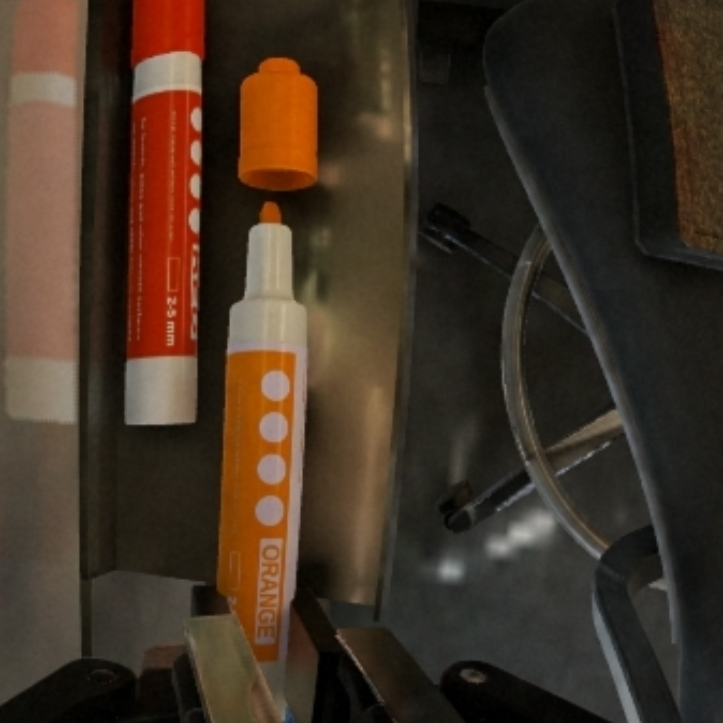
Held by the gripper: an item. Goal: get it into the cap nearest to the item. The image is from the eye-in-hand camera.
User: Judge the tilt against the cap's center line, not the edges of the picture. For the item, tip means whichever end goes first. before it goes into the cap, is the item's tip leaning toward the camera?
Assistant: no

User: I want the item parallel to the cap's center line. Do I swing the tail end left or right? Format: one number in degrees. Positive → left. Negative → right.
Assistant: +0.9

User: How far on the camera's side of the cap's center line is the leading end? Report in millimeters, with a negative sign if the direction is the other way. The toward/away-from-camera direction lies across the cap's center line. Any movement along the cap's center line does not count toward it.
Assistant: +4.3

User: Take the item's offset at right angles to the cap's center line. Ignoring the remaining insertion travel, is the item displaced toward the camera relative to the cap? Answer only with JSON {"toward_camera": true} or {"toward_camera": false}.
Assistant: {"toward_camera": true}

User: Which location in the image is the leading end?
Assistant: [270, 203]

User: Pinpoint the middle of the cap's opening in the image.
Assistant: [277, 179]

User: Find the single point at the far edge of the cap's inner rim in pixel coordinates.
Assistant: [277, 188]

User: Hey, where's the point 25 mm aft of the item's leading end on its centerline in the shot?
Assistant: [270, 308]

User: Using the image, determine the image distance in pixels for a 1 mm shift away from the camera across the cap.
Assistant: 1.3

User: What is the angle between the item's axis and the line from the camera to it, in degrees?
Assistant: 68.0

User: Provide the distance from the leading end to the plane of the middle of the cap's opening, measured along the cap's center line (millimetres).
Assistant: 7.3

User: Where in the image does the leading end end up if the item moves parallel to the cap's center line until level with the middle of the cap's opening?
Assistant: [271, 173]

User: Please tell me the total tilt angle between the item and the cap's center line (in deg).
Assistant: 6.1
